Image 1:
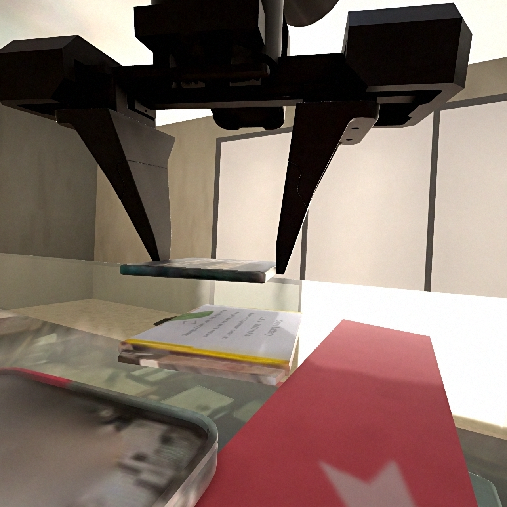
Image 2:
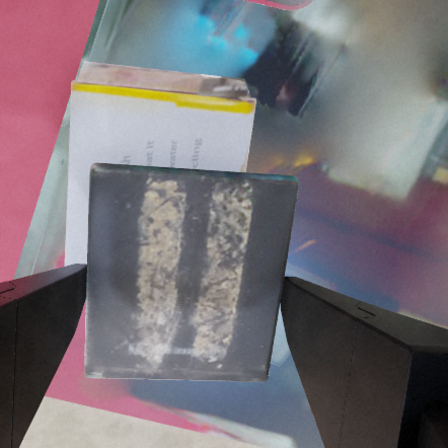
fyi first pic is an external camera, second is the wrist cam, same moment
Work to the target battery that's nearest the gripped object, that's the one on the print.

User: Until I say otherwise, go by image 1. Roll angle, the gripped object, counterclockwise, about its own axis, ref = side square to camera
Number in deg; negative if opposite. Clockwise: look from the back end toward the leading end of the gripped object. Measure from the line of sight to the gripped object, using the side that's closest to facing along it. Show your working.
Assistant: Across its leading end, its midline runs from (163, 268) to (276, 274)
Square to the camera, that would run from (156, 269) to (276, 272)
So it's rolled about 18° clockwise
Answer: -18
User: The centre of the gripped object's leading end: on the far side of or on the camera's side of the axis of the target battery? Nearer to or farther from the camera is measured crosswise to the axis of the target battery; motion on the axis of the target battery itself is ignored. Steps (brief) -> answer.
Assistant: Image 1: leading end at (217, 271), target battery at (233, 323)
Image 2: leading end at (186, 276), target battery at (154, 203)
Let g be the gap along the axis, d the offset away from image 1's camera, and s the offset to the right in image 1
s ≈ -8.7 mm
In image 1 it looks 25.6 mm out along the axis: 0.97 g + 0.24 d + 0.01 s = 25.6
In image 2 it looks 21.0 mm out along the axis: 0.52 g + 0.8 d + 0.29 s = 21.0
Solving: g = 22.9 mm, d = 14.5 mm
Answer: Far side
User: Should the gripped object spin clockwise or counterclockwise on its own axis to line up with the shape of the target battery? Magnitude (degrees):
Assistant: Clockwise, 1 deg
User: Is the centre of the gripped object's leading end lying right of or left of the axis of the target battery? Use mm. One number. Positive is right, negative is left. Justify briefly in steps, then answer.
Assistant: Leading end at (217, 271), target battery at (233, 323)
Gap along the axis ≈ 22.8 mm
Pushed straight on, it lands at (216, 316)
Its miss has a component of 17.9 px left
Scale that way ≈ 2.06 px/mm
Offset = 17.9 / 2.06 = 8.7 mm
Answer: -8.7
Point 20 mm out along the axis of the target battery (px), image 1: (235, 280)
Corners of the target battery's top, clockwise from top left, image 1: (116, 342), (204, 303), (304, 311), (292, 364)
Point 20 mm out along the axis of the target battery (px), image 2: (149, 237)
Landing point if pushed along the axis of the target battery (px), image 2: (187, 233)
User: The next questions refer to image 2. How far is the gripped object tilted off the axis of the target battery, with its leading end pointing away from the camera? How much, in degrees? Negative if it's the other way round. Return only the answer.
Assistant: 1
